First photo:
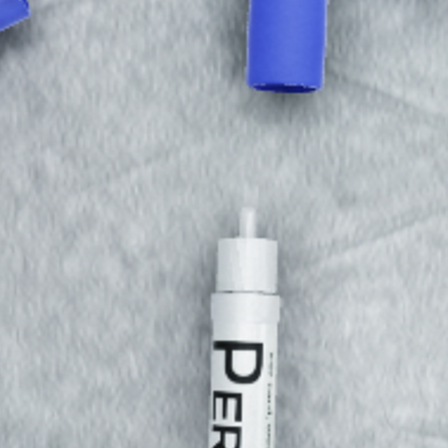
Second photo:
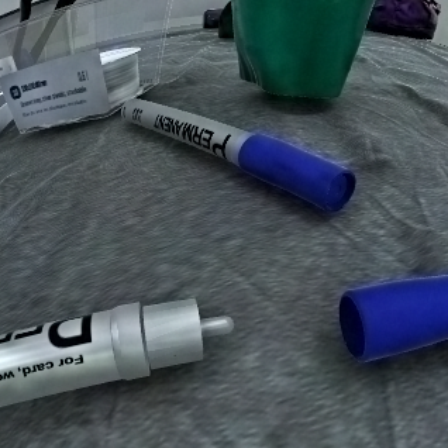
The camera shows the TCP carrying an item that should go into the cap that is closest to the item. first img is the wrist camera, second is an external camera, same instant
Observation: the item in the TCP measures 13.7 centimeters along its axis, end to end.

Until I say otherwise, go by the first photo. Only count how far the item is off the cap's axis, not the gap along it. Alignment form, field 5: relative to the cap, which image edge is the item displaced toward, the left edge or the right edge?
Left edge
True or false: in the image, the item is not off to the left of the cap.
False
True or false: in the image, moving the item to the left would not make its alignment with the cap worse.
False
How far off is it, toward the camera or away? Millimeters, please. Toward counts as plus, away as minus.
+3 mm
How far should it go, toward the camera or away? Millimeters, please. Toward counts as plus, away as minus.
-3 mm
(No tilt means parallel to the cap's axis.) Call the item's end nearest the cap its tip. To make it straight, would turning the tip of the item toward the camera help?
Yes
